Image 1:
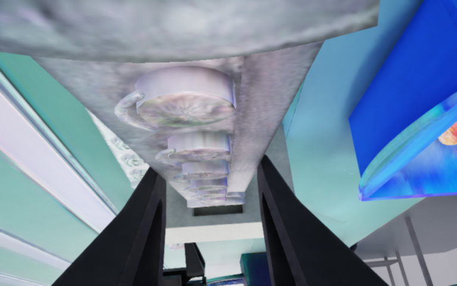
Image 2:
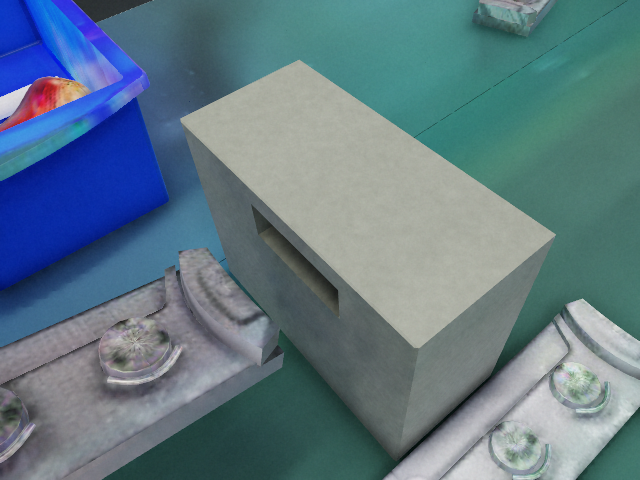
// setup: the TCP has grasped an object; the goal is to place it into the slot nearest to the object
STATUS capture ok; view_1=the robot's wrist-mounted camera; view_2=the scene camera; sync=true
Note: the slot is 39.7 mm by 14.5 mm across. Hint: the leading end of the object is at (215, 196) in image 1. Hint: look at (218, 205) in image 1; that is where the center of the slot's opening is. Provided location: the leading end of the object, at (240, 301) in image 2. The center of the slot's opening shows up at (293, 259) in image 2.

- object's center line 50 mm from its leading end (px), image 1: (214, 186)
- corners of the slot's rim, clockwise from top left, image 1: (191, 197), (244, 194), (245, 213), (192, 216)
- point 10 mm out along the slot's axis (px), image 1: (218, 200)
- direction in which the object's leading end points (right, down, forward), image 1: [-0.01, 0.25, 0.97]
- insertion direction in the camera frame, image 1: [-0.02, 0.48, 0.88]
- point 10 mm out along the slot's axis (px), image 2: (265, 278)
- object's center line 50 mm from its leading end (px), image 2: (47, 400)
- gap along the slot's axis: 19.3 mm
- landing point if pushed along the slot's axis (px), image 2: (297, 263)
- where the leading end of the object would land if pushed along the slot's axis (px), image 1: (216, 205)

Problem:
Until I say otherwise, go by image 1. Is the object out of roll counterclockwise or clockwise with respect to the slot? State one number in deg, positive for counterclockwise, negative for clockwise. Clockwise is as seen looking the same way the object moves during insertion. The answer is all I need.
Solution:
0

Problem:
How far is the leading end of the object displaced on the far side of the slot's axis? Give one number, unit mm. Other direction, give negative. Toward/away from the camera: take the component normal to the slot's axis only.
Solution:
0.2

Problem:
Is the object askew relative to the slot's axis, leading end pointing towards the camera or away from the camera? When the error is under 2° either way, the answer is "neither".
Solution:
away

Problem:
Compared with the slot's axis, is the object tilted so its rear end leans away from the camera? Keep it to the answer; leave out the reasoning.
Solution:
no

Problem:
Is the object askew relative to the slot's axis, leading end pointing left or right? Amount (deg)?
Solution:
right, 1°
